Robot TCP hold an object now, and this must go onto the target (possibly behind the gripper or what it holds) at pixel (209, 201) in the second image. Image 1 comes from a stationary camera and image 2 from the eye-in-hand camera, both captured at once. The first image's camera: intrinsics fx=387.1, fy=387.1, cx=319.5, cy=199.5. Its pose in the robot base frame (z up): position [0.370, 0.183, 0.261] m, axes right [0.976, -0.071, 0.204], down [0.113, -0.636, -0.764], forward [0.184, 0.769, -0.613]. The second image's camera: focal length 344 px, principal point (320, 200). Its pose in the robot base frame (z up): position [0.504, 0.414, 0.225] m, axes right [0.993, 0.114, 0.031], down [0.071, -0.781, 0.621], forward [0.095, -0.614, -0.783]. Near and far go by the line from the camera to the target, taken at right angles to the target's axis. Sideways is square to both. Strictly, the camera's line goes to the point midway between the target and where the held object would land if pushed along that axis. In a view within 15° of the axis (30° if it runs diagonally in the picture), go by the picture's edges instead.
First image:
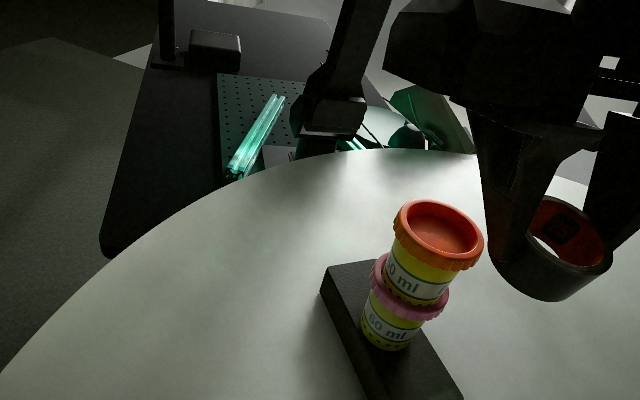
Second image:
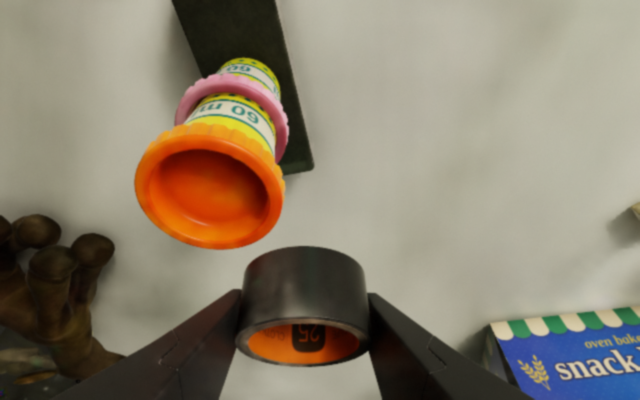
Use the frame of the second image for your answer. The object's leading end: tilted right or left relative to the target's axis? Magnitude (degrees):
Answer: 0 degrees
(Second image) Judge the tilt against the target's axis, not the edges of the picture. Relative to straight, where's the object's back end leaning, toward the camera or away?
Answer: It's leaning away from the camera.
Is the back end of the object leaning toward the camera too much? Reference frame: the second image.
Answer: No
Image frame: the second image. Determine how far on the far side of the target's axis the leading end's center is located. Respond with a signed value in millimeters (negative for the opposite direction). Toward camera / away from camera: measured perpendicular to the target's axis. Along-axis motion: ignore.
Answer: 25.5
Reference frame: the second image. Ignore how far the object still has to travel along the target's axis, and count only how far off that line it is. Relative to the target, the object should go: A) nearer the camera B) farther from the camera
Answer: A
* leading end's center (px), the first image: (530, 260)
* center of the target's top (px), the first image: (441, 226)
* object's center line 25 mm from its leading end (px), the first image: (562, 231)
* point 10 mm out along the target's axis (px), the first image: (449, 212)
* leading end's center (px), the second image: (304, 279)
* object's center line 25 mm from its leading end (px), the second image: (302, 345)
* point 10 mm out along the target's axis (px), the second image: (203, 220)
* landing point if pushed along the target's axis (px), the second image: (304, 263)
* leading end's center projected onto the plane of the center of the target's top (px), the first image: (521, 271)
